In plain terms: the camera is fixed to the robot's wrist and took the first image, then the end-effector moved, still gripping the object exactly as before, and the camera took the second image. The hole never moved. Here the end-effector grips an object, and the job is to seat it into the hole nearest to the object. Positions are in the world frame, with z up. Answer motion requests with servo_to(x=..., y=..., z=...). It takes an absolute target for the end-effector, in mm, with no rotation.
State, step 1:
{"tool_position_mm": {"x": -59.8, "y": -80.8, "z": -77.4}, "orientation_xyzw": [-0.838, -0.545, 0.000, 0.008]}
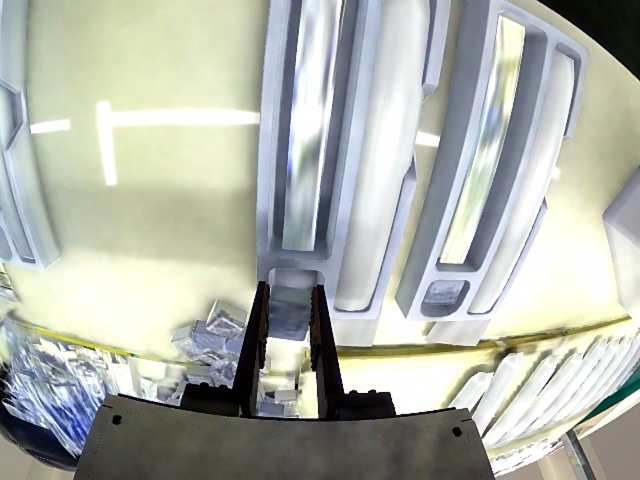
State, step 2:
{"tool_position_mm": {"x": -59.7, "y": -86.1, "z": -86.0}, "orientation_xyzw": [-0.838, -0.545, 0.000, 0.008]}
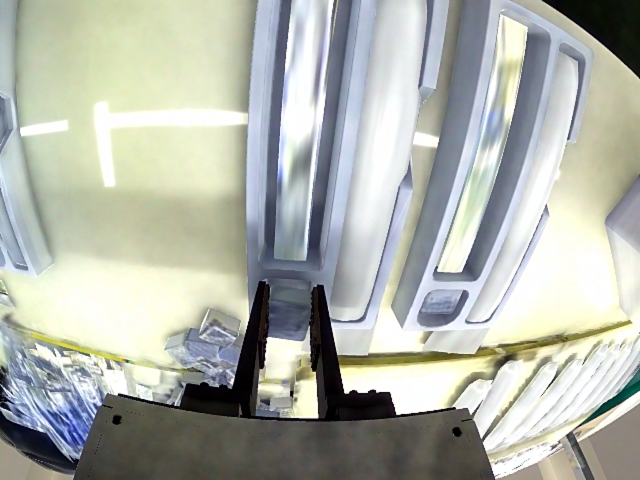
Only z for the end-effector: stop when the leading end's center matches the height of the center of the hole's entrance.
servo_to(x=-59.7, y=-86.1, z=-90.5)
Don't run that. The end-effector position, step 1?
{"x": -59.8, "y": -80.8, "z": -77.4}
